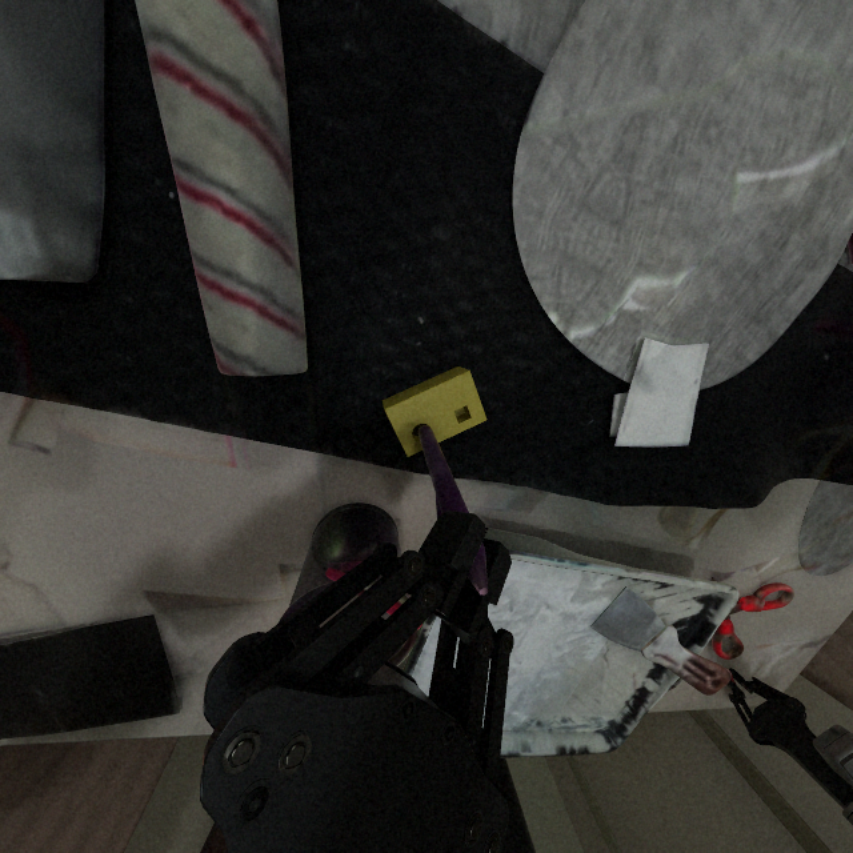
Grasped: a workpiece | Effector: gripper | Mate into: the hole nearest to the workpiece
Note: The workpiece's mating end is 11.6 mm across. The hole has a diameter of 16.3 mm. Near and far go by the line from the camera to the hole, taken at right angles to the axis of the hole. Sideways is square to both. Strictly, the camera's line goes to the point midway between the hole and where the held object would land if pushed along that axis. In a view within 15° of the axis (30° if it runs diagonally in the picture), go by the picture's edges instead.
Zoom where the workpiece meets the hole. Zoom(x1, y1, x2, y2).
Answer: zoom(380, 340, 520, 480)
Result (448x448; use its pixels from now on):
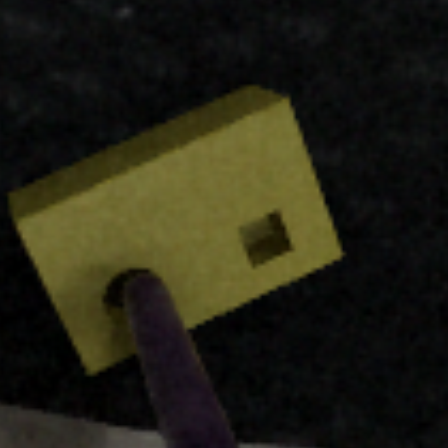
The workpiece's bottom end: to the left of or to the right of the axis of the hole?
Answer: right
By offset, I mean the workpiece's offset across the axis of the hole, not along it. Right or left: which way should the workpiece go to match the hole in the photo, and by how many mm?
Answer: Left, 3 mm
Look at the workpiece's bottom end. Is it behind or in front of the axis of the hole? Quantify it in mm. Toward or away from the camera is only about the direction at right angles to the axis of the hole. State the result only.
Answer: in front, 1 mm
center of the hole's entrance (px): (135, 299)
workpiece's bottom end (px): (144, 292)
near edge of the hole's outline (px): (120, 271)
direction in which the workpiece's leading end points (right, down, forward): [-0.12, -0.34, 0.93]
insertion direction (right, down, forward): [-0.19, -0.30, 0.93]
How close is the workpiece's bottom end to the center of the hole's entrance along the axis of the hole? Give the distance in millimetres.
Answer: Hard to tell from this far: probably 0 to 18 mm. A closer look would settle it.
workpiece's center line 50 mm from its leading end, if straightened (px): (192, 375)
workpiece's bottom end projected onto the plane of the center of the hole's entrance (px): (143, 289)
